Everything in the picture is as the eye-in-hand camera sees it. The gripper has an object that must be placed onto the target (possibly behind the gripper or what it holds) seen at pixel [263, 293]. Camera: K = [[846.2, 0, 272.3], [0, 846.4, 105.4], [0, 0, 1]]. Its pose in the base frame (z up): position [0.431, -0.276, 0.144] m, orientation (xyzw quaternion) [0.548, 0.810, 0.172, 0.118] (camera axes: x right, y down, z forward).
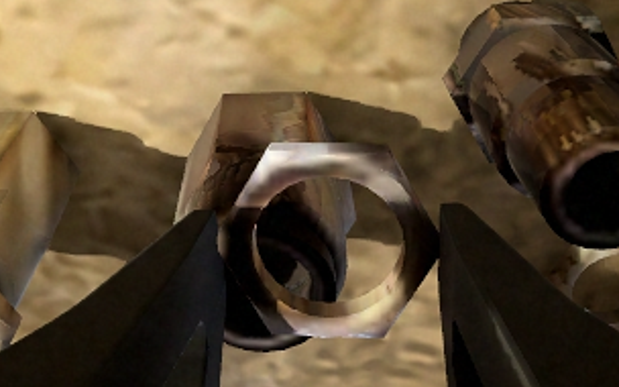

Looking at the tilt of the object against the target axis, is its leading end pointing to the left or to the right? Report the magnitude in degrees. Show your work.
Leading end at (328, 236)
10 mm back along its center line: (326, 270)
If it were straight, that would be at (333, 282)
The difference has a component of 6.3 px to the left
At about 8.42 px/mm, that's 6.3 / 8.42 = 0.7 mm
Its tail end leans asin(0.7 / 10) = 4° that way, so its leading end points to the right
Answer: Right, 4°

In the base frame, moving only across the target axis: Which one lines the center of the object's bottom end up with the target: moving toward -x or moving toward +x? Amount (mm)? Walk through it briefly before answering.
Move to the right ≈ -9.1 mm, along [-0.41, 0.91, 0.00]
Move further from the camera ≈ 13.5 mm, along [0.91, 0.41, 0.00]
x: -9.1 × -0.41 + 13.5 × 0.91 = 16.0 mm
Answer: +x, 16.0 mm

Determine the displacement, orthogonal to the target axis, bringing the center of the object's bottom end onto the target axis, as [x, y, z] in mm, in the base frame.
[16.1, -2.8, 0.0]

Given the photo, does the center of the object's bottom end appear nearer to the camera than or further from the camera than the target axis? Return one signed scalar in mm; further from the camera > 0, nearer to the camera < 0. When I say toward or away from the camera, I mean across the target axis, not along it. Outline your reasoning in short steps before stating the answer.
Leading end at (328, 236), target at (263, 293)
Gap along the axis ≈ 6.4 mm
Pushed straight on, it lands at (325, 210)
Its miss has a component of 81.3 px nearer to the camera
Scale that way ≈ 6.01 px/mm
Offset = 81.3 / 6.01 = 13.5 mm
Answer: -13.5

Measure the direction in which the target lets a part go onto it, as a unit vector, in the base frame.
[0.00, 0.00, -1.00]

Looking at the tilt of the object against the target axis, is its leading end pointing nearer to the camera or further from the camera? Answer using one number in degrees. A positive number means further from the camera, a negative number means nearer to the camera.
9

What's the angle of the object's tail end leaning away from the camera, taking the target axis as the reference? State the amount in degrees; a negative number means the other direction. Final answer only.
-9

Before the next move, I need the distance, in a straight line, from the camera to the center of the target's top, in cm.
12.4 cm

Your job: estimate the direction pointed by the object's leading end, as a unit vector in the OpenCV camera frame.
[0.08, -0.26, 0.96]

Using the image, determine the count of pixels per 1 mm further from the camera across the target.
5.7
